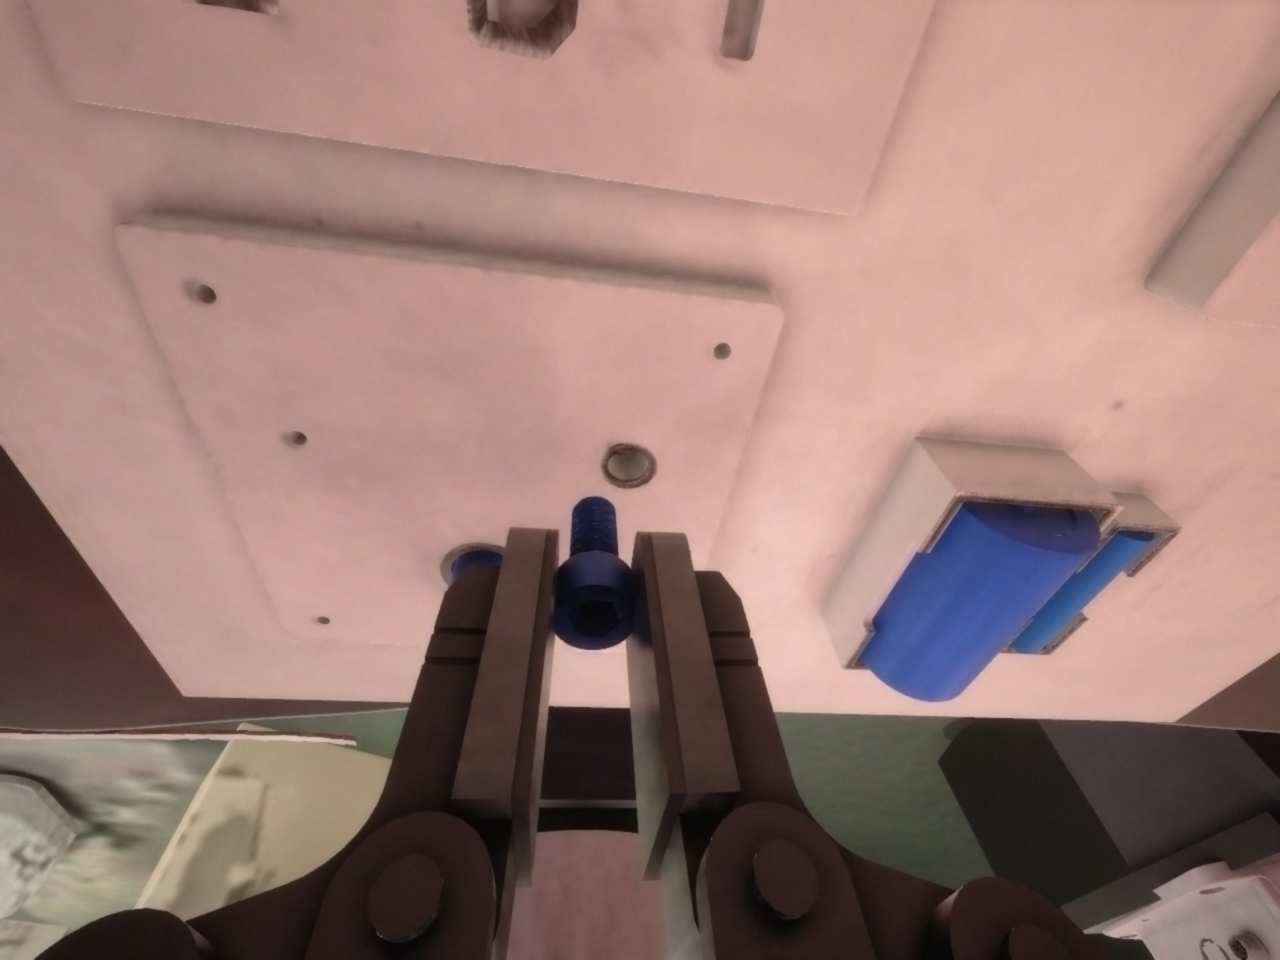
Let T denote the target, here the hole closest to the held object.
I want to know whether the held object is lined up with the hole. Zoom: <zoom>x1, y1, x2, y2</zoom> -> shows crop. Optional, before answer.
<zoom>360, 340, 730, 710</zoom>
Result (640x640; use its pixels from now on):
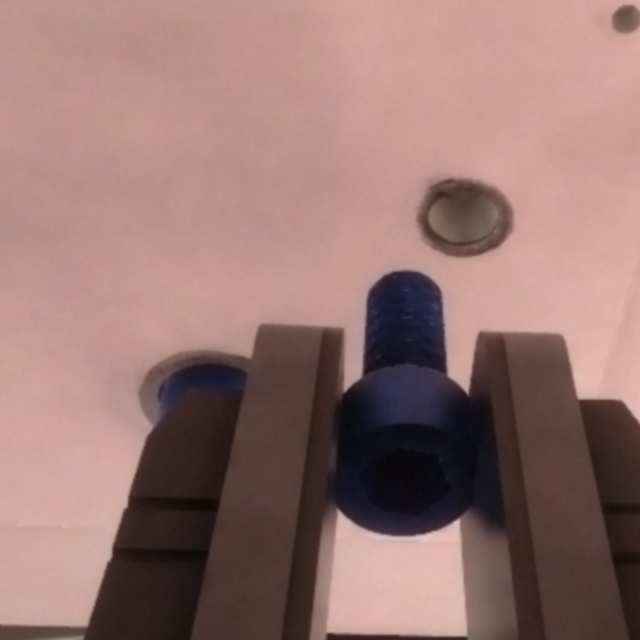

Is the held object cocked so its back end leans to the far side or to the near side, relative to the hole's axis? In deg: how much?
10° to the near side

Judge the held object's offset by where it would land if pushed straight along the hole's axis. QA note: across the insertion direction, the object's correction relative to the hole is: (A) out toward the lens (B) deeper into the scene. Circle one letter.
B

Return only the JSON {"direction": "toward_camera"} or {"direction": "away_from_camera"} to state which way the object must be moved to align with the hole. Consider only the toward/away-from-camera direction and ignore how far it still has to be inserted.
{"direction": "away_from_camera"}

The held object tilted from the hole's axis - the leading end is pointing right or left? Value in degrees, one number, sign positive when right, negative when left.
-1

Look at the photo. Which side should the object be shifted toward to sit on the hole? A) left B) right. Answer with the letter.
B

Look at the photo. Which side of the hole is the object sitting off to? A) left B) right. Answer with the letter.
A
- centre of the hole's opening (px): [463, 219]
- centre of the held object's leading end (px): [404, 299]
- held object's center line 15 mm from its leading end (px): [404, 385]
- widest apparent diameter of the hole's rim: 70 px
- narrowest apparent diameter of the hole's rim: 55 px
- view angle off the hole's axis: 38°
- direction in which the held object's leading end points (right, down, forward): [-0.08, -0.48, 0.87]
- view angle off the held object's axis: 32°
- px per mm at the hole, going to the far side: 6.3
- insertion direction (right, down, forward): [-0.05, -0.63, 0.77]
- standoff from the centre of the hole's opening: 19 mm
